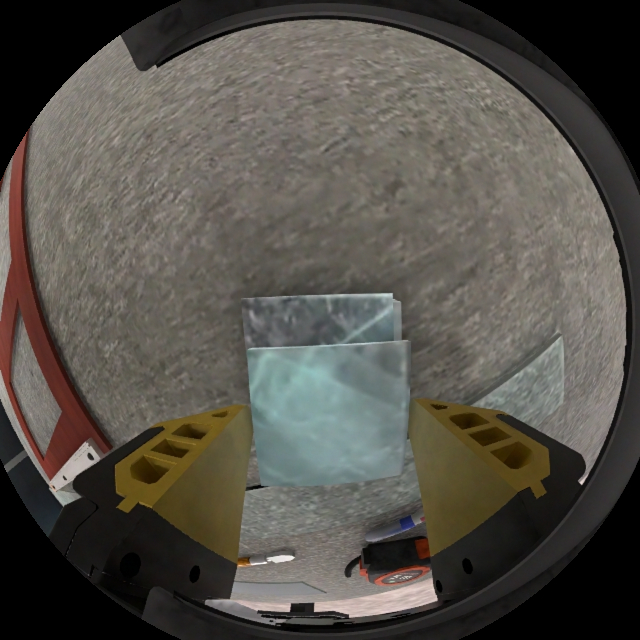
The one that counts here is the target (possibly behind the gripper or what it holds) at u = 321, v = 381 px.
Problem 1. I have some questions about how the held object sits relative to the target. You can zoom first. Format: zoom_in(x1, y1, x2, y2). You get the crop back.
zoom_in(210, 270, 500, 560)
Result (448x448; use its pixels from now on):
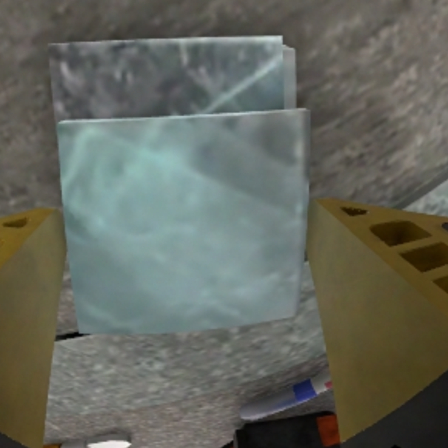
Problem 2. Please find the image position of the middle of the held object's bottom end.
(185, 232)
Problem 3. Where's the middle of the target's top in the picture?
(172, 171)
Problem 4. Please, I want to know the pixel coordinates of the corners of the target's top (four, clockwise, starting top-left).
(45, 43), (291, 33), (278, 267), (78, 270)
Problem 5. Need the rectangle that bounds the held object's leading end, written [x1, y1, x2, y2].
[60, 108, 303, 321]
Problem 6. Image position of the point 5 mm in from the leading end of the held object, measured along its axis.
(186, 240)
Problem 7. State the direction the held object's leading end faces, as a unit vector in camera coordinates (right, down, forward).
[0.02, 0.00, 1.00]
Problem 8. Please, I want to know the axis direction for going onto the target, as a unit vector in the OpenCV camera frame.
[0.03, -0.17, 0.98]
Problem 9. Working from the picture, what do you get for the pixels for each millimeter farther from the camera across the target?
3.2
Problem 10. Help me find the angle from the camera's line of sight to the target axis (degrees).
25
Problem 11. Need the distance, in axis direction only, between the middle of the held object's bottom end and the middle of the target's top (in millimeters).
8.3
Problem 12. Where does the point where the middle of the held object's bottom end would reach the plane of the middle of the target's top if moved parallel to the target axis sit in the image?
(185, 217)
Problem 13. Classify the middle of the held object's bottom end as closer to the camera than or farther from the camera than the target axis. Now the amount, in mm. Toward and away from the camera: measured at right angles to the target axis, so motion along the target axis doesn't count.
15.0 mm farther
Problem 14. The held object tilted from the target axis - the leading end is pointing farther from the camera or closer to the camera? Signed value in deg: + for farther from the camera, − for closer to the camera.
10
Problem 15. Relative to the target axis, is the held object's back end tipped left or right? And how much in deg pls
1° right
